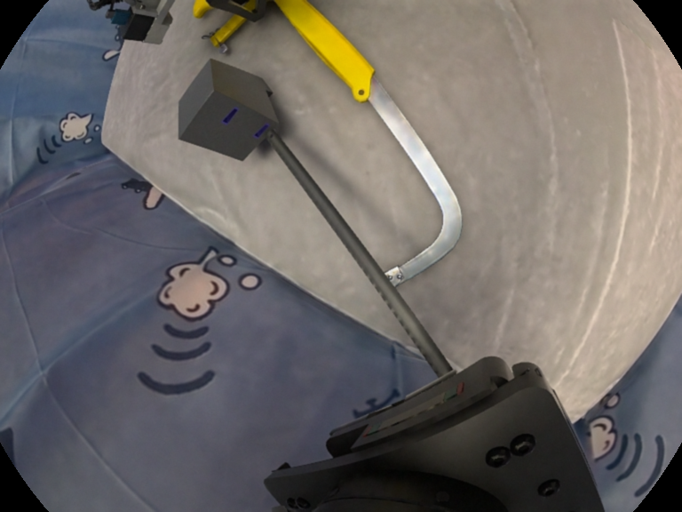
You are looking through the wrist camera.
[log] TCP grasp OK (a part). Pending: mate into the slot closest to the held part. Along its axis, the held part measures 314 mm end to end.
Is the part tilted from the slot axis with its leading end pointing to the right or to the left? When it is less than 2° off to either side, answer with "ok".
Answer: left
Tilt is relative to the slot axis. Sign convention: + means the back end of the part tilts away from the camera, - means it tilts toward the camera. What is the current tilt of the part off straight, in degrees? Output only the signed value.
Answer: -3
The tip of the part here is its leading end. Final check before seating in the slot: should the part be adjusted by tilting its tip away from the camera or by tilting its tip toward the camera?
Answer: It should be adjusted by tilting its tip 3° toward the camera.
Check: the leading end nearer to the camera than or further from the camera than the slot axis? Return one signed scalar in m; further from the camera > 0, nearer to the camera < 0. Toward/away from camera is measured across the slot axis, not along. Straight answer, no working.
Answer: 0.003
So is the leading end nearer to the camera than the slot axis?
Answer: no
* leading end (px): (268, 132)
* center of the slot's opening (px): (262, 131)
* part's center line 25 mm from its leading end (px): (280, 147)
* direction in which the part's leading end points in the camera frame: [-0.55, -0.78, 0.31]
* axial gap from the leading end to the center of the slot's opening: 0.001 m
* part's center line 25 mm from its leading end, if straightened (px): (275, 151)
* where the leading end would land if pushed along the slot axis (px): (268, 131)
